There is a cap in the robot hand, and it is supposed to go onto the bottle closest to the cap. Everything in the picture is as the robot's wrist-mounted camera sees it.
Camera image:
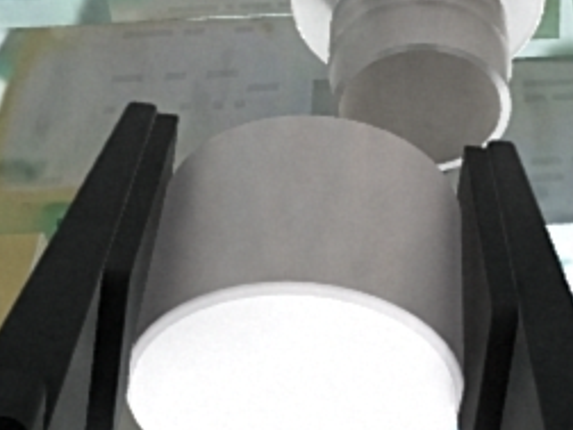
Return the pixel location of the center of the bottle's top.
[420, 110]
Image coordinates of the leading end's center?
[312, 221]
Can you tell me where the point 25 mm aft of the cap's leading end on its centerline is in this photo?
[295, 388]
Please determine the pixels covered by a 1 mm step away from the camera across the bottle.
5.0
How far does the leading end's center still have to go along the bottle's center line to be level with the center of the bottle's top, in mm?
16.0 mm
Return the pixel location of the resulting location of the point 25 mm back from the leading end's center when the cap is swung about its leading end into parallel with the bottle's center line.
[301, 390]
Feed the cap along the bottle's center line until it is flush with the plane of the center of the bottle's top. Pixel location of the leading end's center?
[318, 131]
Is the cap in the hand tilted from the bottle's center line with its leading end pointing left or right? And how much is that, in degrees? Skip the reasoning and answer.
Right, 1.6°
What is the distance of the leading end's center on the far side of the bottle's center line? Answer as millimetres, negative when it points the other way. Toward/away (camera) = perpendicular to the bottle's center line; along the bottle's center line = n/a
4.5
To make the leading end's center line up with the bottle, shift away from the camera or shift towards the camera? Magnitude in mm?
Towards, 4.5 mm
